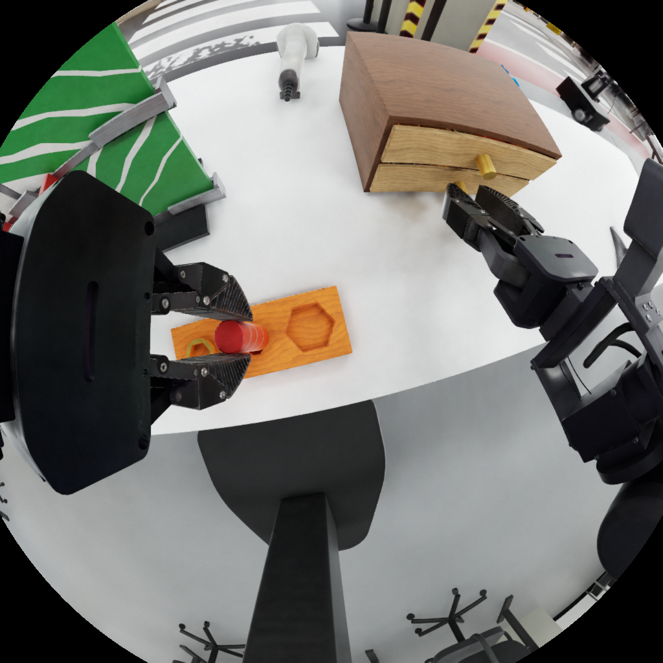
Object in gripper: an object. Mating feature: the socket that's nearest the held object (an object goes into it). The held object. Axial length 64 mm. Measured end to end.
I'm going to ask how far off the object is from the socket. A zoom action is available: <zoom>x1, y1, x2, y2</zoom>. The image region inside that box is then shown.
<zoom>230, 270, 330, 370</zoom>
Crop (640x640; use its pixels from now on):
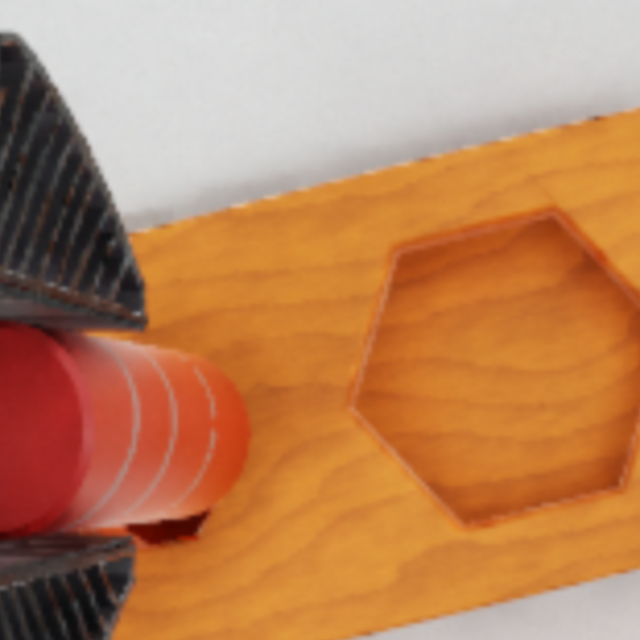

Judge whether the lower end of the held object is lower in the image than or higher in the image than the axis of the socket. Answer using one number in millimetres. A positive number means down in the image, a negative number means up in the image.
-3.5

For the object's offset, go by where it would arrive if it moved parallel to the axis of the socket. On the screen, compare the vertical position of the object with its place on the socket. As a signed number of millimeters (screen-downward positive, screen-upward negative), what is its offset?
-3.5 mm

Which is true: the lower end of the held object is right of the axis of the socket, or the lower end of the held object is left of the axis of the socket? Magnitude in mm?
Right, 5.7 mm

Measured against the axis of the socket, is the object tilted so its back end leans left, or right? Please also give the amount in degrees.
Left, 5.5 deg

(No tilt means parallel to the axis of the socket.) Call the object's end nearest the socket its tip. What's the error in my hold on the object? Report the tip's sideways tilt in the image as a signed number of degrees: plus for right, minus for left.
5.5°
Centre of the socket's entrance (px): (141,458)
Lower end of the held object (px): (173,434)
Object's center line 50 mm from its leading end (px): (40,431)
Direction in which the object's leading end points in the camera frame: [0.04, 0.03, 1.00]
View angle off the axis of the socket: 14.1 deg
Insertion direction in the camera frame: [-0.06, 0.03, 1.00]

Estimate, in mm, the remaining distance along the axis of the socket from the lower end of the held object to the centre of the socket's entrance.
Hard to tell from nearly end-on: probably 0 to 17 mm. A look from the side would settle it.
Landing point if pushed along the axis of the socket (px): (178,434)
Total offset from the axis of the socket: 6.7 mm
